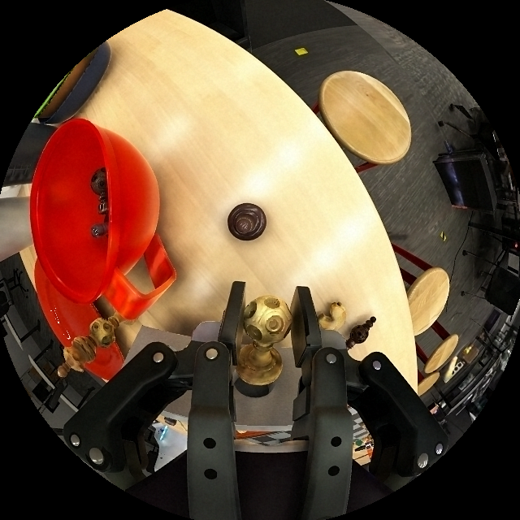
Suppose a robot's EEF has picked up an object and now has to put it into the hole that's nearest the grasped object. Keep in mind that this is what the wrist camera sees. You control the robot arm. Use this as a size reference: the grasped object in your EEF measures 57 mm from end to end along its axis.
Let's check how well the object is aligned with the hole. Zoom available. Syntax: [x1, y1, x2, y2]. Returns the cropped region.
[190, 290, 320, 420]
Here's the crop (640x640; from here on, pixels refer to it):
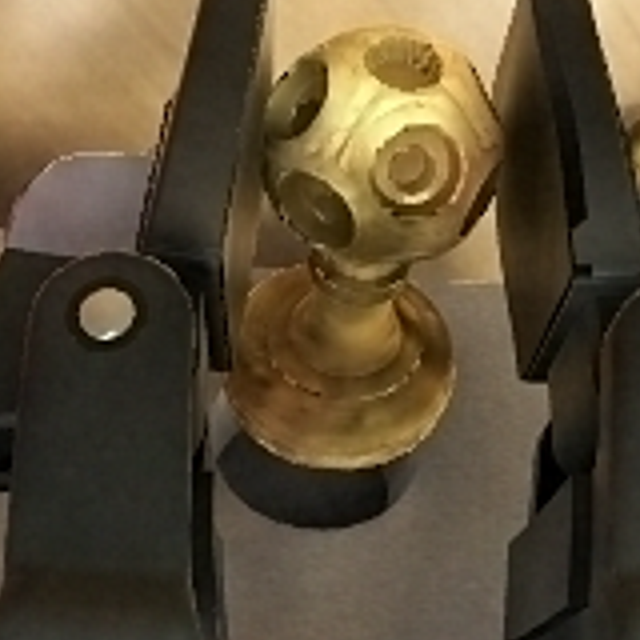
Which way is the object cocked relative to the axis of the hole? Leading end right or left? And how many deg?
Right, 3°
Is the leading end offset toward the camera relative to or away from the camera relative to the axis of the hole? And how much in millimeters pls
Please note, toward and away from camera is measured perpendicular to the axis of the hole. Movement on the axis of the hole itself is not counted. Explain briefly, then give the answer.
Leading end at (335, 377), hole at (318, 429)
Gap along the axis ≈ 19.6 mm
Pushed straight in, it lands at (319, 427)
Its miss has a component of 2.0 px away from the camera
Scale that way ≈ 5.59 px/mm
Offset = 2.0 / 5.59 = 0.4 mm
Answer: Away, 0.4 mm
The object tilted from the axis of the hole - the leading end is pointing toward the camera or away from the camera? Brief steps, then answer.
Leading end at (335, 377)
50 mm back along its center line: (391, 117)
If it were straight, that would be at (401, 164)
The difference has a component of 46.0 px away from the camera
At about 7.36 px/mm, that's 46.0 / 7.36 = 6.2 mm
Its tail end leans asin(6.2 / 50) = 7° that way, so its leading end points toward the camera
Answer: Toward
